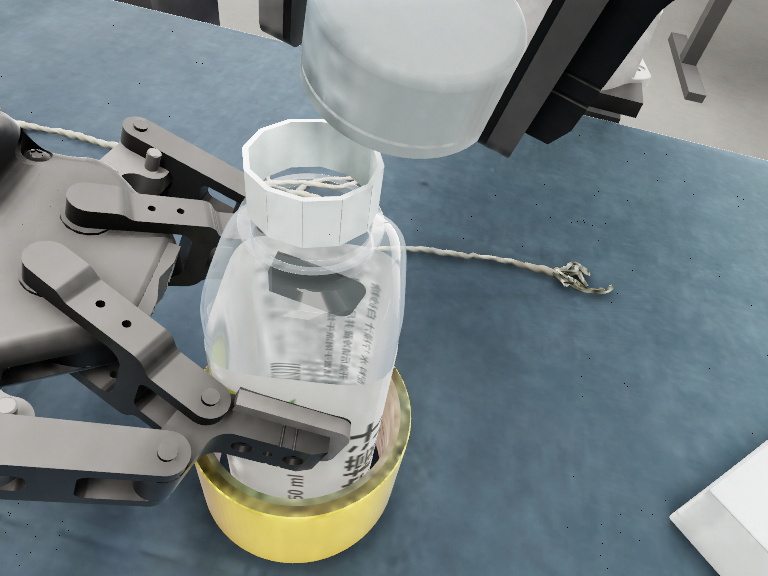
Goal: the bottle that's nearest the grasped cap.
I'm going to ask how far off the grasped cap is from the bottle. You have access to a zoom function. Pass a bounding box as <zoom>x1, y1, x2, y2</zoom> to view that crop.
<zoom>160, 0, 600, 440</zoom>
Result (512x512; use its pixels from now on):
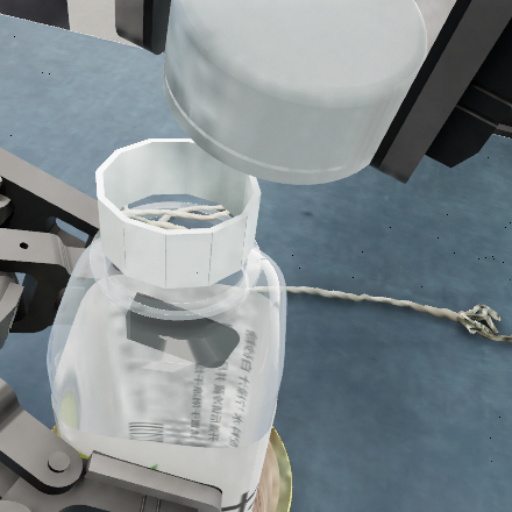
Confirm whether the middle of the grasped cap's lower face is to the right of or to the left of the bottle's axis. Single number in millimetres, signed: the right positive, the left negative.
17.6
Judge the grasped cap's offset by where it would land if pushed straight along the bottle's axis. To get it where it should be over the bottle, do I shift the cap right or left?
left
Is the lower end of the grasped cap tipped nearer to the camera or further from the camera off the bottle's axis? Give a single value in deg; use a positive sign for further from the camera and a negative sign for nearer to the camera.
13.2
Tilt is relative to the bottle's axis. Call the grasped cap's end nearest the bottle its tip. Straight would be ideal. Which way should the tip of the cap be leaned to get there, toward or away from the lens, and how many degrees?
Toward the lens, 13.2°
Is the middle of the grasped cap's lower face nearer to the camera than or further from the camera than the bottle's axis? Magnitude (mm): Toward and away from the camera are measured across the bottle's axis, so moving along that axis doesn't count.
8.4 mm nearer
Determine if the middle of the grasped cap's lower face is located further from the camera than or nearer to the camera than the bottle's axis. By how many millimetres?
8.4 mm nearer
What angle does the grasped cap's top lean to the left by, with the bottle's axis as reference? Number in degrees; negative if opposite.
-5.4
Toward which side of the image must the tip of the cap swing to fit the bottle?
Right
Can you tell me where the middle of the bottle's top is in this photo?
[178, 181]
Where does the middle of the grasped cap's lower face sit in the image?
[279, 95]
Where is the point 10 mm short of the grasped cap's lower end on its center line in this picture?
[293, 46]
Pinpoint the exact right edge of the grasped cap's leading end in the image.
[388, 117]
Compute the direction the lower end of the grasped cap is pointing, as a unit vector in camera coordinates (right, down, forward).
[-0.21, 0.47, 0.86]
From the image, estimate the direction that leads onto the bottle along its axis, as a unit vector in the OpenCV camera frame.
[-0.12, 0.67, 0.74]
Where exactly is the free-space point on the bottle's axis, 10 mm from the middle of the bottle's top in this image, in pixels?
[180, 140]
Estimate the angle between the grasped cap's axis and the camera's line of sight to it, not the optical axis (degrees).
50.4
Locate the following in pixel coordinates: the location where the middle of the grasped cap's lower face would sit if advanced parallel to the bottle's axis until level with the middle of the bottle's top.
[261, 215]
